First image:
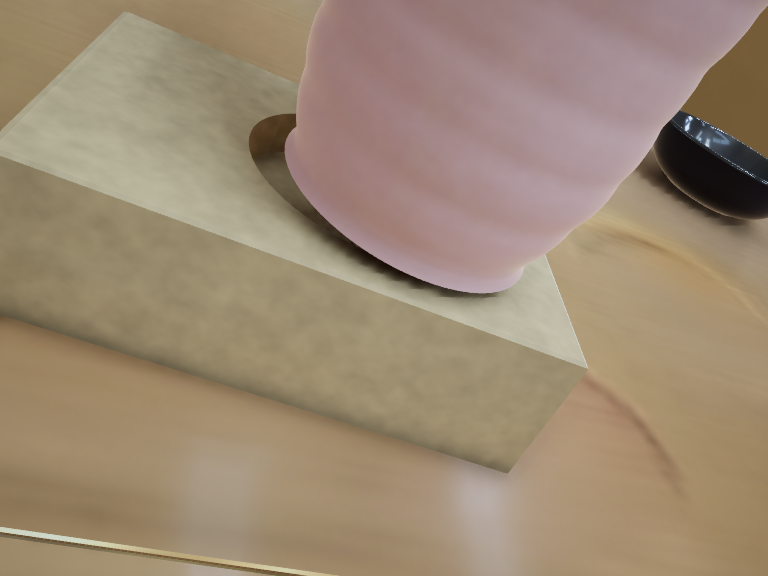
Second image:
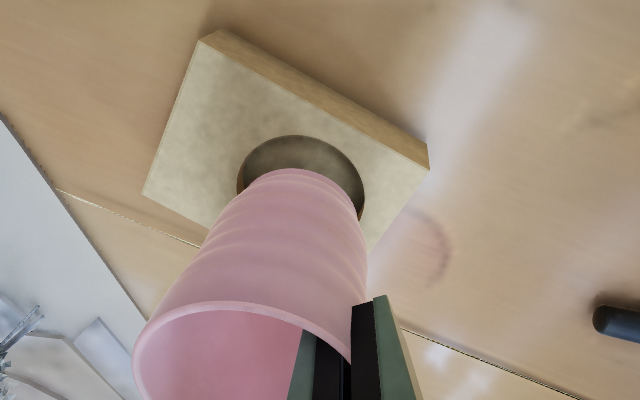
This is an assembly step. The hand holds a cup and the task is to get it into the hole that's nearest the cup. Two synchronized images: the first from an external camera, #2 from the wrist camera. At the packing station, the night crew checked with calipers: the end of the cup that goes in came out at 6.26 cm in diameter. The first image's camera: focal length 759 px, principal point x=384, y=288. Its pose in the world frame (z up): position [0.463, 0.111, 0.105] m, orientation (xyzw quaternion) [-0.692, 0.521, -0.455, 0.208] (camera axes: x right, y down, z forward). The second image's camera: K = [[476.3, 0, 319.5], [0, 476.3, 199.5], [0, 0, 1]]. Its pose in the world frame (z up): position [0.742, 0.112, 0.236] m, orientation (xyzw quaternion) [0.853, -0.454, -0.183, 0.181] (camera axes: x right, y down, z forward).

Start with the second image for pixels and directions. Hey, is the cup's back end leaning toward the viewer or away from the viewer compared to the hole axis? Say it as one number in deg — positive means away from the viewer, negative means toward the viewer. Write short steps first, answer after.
If it were straight, the cup would be seen about 33° from end-on
It's seen about 36° from end-on
Its back end leans 36 - 33 = 3° away from the viewer, so its leading end points toward the viewer
Answer: 3

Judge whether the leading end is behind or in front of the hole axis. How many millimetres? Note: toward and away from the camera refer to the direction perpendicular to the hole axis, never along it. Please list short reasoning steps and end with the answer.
The second image: leading end at x=297, y=219, hole at x=299, y=196
The first image: leading end at x=405, y=205, hole at x=379, y=186
Let g be the gap along the axis, d the offset away from the second image's camera, and s the offset to the right in the second image
s ≈ 3.4 mm
In the second image it looks 11.0 mm out along the axis: 0.5 g + 0.86 d - 0.01 s = 11.0
In the first image it looks -1.2 mm out along the axis: 0.92 g - 0.37 d + 0.14 s = -1.2
Solving: g = 2.7 mm, d = 11.3 mm
Answer: Behind, 11.3 mm

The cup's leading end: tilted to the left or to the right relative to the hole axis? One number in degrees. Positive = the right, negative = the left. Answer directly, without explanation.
-2

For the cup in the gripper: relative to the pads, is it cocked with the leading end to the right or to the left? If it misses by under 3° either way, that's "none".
Right
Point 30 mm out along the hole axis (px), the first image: x=436, y=70
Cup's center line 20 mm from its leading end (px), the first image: x=451, y=131
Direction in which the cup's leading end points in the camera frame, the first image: [-0.46, 0.72, 0.52]
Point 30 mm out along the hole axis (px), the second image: x=286, y=228
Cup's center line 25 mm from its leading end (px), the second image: x=288, y=250
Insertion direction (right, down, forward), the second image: [0.15, -0.47, 0.87]
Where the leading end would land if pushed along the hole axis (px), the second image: x=299, y=216
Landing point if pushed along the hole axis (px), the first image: x=400, y=215
